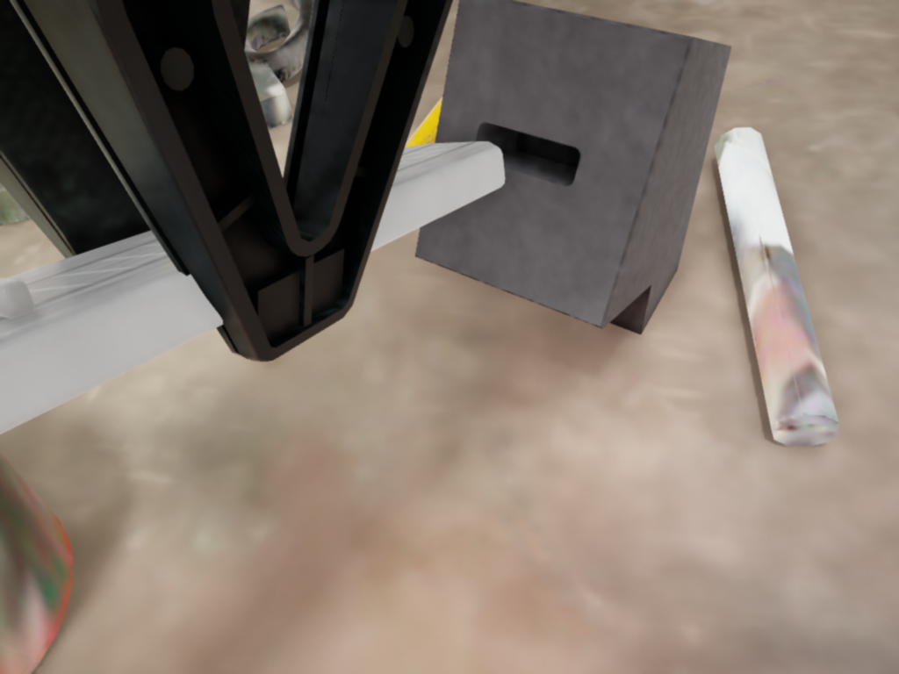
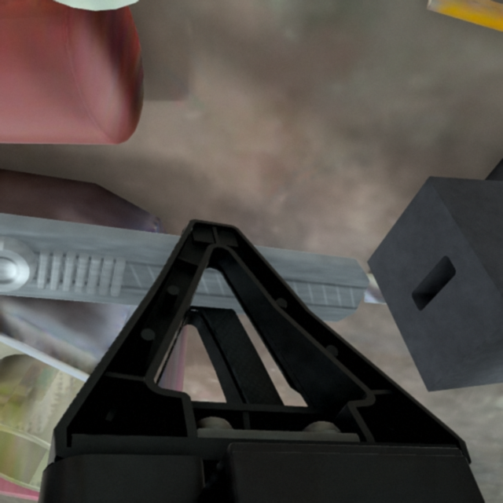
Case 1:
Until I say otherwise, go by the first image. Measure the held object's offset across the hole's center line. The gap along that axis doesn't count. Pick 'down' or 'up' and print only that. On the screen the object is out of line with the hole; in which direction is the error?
up
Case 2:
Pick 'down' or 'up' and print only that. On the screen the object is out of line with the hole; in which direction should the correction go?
down
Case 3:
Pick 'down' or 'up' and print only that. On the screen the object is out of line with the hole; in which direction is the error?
up
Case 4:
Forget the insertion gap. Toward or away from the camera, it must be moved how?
Away from the camera
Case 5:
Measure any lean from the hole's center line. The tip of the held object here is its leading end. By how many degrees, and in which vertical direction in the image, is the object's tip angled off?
6° up
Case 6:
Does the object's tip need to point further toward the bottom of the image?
Yes
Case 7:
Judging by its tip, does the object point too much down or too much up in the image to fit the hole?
up
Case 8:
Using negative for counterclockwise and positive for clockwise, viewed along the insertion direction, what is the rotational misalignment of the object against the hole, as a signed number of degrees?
-17°
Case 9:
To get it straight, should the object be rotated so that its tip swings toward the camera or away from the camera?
Away from the camera
